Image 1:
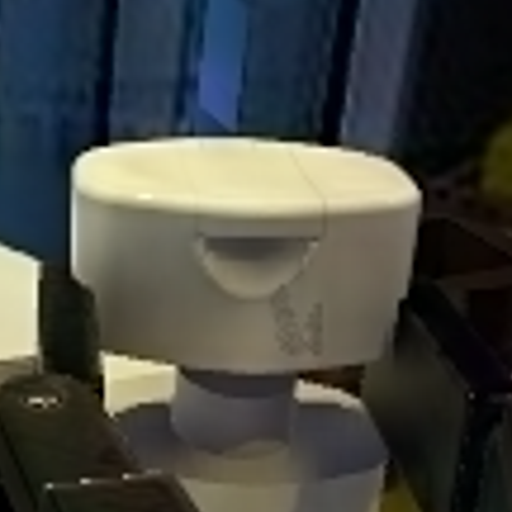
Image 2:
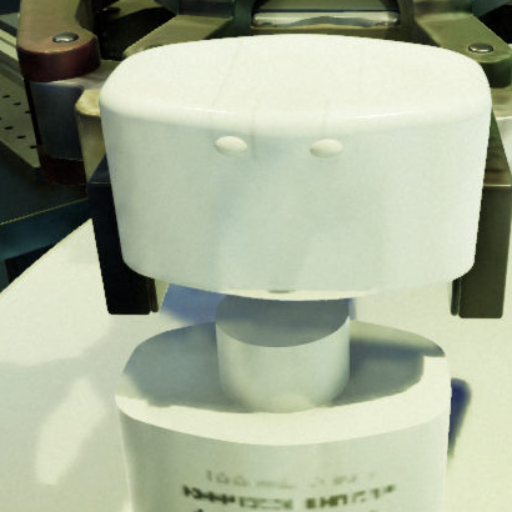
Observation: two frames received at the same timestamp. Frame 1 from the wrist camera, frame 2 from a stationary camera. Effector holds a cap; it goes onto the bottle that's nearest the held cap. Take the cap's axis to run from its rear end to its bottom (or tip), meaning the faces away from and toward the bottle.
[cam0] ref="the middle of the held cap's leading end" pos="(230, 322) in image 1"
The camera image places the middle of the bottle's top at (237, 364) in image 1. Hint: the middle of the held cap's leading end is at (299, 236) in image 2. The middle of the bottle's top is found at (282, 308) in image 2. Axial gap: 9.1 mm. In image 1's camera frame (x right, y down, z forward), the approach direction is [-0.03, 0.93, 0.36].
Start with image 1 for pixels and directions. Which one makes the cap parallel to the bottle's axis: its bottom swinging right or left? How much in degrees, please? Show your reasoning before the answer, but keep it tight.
Bottom at (230, 322)
20 mm back along its center line: (241, 191)
If it were straight, that would be at (244, 194)
The difference has a component of 3.2 px left
At about 7.41 px/mm, that's 3.2 / 7.41 = 0.4 mm
Its rear end leans asin(0.4 / 20) = 1° that way, so its bottom points right
Answer: left, 1°

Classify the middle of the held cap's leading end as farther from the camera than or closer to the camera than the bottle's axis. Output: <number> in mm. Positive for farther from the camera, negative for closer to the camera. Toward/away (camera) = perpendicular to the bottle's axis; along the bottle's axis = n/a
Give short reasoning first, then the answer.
Image 1: bottom at (230, 322), bottle at (237, 364)
Image 2: bottom at (299, 236), bottle at (282, 308)
Let g be the gap along the axis, d the offset away from image 1's camera, and s the offset to the right in image 1
s ≈ -1.5 mm
In image 1 it looks 5.7 mm out along the axis: 0.86 g + 0.51 d = 5.7
In image 2 it looks 9.5 mm out along the axis: 0.84 g - 0.51 d + 0.17 s = 9.5
Solving: g = 9.1 mm, d = -4.2 mm
Answer: -4.2

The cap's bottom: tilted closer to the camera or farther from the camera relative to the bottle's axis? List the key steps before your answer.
If it were straight, the cap would be seen about 62° from end-on
It's seen about 64° from end-on
Its rear end leans 64 - 62 = 2° farther from the camera, so its bottom points closer to the camera
Answer: closer
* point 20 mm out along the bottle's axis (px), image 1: (250, 242)
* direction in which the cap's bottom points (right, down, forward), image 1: [-0.02, 0.95, 0.31]
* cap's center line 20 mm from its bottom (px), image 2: (296, 96)
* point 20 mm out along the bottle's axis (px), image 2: (276, 172)
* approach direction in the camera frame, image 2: [0.01, 0.90, 0.43]
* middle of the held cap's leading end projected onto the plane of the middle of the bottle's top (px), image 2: (301, 294)
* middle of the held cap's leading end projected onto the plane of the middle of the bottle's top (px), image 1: (224, 377)

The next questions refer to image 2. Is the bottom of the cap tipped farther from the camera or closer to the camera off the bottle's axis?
farther

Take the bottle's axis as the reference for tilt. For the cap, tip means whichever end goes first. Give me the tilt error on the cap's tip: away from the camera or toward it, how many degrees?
Away from the camera, 3°

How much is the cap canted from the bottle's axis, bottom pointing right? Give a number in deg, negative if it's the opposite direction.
0

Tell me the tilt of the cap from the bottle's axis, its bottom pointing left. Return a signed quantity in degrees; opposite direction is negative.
0
